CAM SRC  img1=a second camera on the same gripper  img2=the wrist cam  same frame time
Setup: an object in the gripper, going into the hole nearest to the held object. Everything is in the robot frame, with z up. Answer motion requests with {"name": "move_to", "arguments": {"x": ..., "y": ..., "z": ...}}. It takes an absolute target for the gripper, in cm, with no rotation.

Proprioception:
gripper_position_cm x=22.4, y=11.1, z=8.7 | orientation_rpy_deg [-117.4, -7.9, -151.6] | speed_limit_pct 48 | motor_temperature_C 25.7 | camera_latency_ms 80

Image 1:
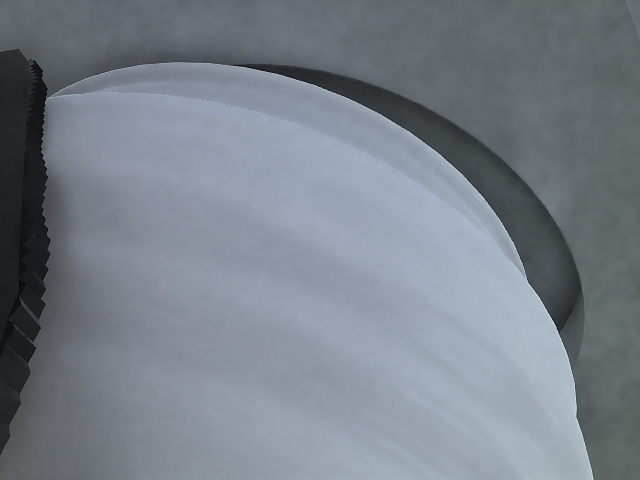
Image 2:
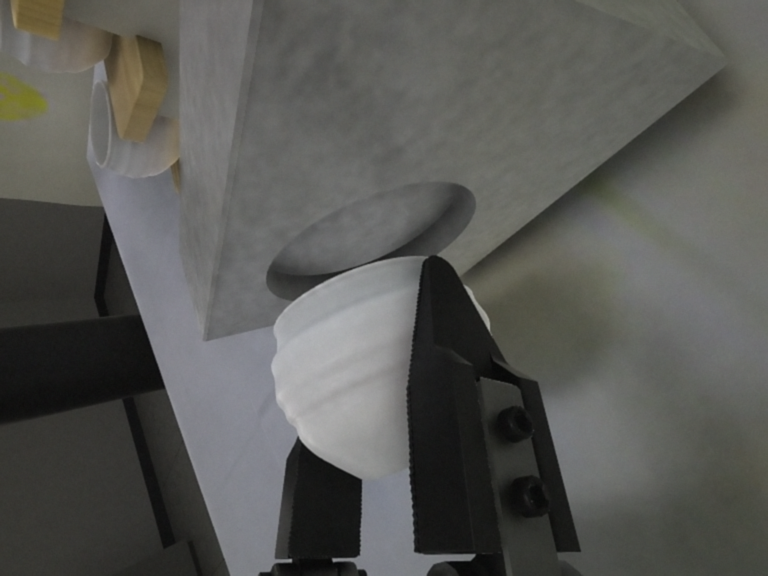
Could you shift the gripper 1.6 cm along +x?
{"name": "move_to", "arguments": {"x": 24.0, "y": 11.1, "z": 8.7}}
